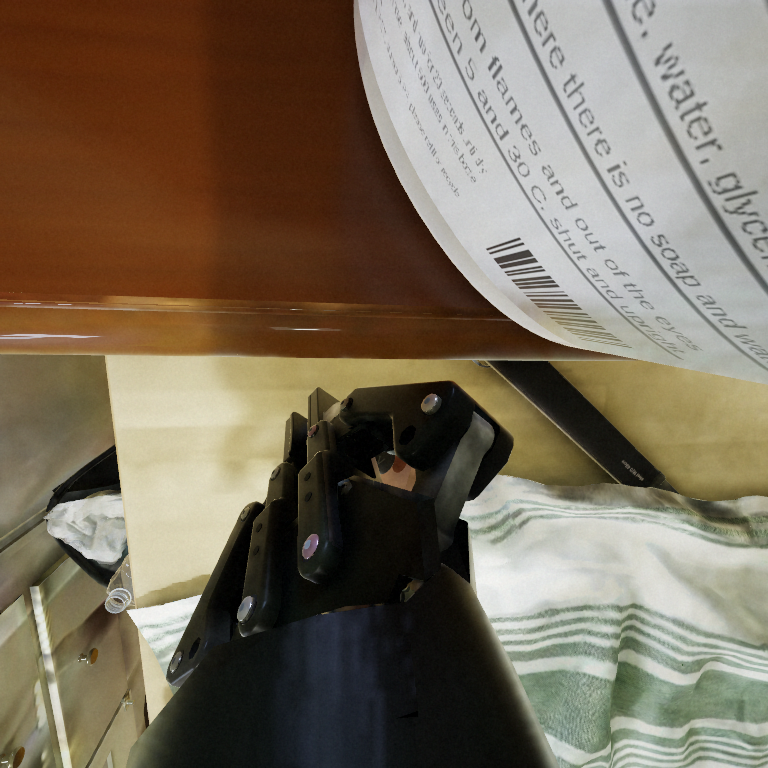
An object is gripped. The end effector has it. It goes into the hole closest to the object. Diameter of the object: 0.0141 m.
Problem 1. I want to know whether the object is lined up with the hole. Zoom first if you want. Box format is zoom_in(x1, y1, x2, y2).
zoom_in(350, 410, 450, 510)
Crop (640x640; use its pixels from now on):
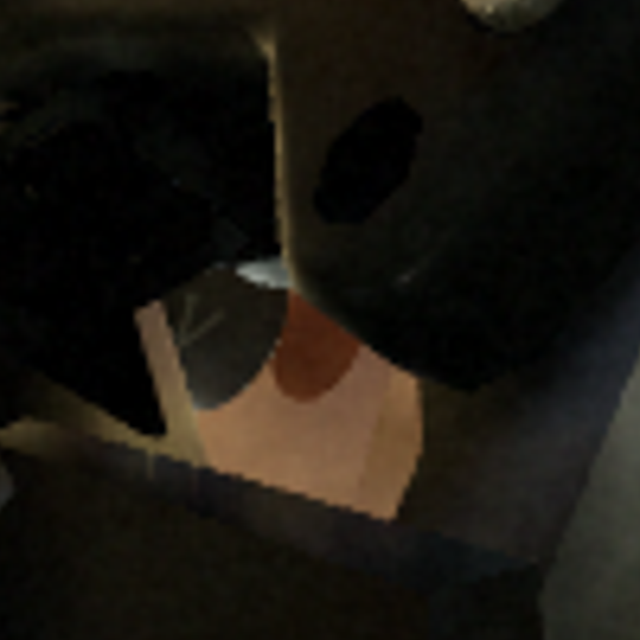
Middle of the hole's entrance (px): (320, 315)
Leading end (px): (245, 345)
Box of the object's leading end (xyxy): [191, 274, 301, 419]
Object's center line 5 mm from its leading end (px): (202, 317)
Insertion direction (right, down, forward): [0.81, 0.37, 0.44]
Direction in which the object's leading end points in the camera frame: [0.73, 0.55, 0.41]
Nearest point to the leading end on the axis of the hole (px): (248, 289)
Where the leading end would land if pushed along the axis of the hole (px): (319, 371)
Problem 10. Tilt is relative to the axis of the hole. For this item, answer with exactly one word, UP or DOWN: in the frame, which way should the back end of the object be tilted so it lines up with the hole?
DOWN
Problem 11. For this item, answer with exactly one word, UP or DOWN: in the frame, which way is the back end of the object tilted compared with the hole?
UP
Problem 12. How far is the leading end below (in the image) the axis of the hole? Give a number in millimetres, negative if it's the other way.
+4
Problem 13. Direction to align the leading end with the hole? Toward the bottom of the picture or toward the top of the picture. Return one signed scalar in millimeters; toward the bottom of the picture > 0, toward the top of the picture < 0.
-4
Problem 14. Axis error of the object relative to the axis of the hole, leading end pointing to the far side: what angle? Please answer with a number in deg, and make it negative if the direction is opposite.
0
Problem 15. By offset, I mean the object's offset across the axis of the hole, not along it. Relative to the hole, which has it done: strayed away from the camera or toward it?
toward
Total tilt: 11 degrees
